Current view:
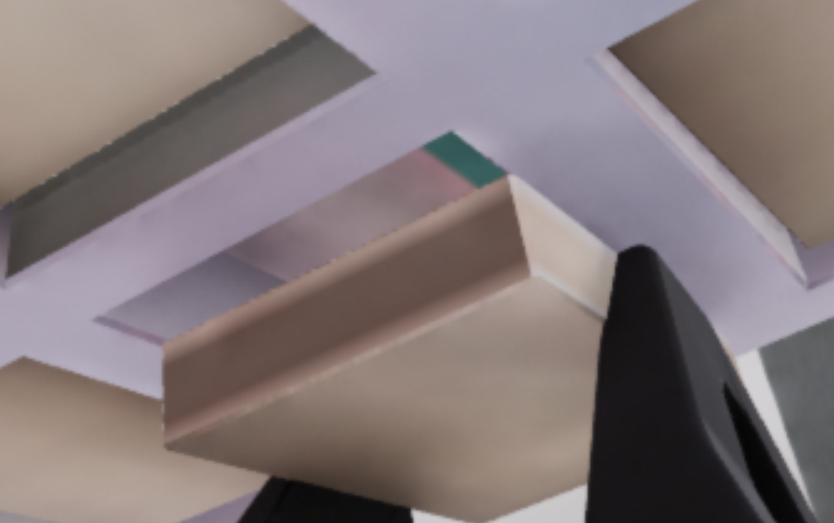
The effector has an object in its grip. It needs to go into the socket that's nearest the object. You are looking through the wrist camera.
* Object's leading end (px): (482, 340)
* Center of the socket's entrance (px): (443, 324)
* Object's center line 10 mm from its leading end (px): (501, 432)
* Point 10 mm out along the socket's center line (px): (458, 412)
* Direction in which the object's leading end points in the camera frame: [-0.22, -0.80, 0.56]
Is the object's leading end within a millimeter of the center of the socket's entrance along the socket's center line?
No
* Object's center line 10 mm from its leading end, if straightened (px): (500, 432)
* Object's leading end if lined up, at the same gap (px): (449, 356)
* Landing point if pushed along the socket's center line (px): (476, 308)
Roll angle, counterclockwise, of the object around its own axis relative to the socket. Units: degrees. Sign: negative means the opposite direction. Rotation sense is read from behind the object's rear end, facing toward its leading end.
-1
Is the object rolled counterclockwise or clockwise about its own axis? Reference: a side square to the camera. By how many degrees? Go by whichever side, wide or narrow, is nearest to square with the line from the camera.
Counterclockwise, 27 deg
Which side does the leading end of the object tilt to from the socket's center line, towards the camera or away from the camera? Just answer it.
Towards
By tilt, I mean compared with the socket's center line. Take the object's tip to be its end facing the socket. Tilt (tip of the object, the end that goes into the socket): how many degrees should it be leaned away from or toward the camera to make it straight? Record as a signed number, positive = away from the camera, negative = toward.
2°
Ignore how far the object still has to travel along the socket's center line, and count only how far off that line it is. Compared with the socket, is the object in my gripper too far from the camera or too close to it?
It's too close to the camera.
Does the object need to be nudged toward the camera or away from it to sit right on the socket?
Away from it
